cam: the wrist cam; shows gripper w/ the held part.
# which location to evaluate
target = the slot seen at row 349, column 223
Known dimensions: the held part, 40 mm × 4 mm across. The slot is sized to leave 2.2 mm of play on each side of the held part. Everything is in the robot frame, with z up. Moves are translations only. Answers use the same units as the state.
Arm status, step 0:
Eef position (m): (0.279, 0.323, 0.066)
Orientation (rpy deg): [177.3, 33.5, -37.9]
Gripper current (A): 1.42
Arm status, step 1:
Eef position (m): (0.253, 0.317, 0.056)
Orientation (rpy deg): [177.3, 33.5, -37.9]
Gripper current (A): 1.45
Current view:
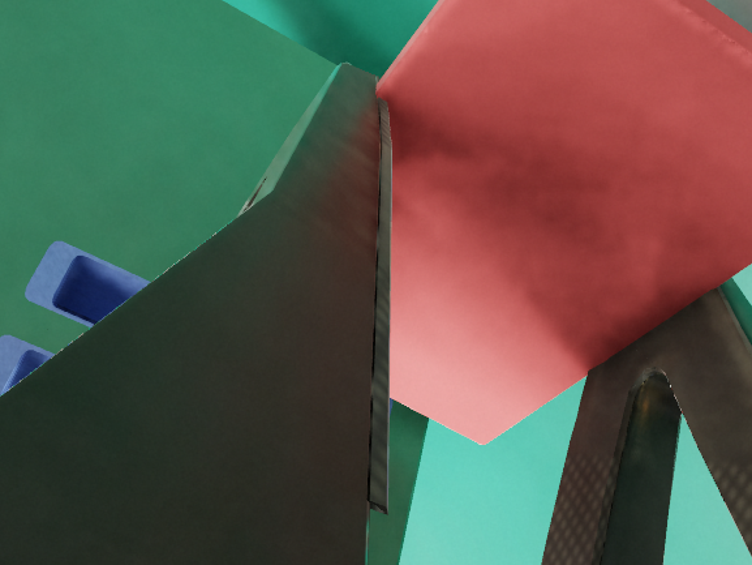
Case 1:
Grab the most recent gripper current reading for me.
1.45 A

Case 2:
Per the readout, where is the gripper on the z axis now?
0.056 m

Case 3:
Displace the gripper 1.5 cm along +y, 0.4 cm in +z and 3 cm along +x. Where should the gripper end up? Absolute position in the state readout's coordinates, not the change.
(0.283, 0.332, 0.060)
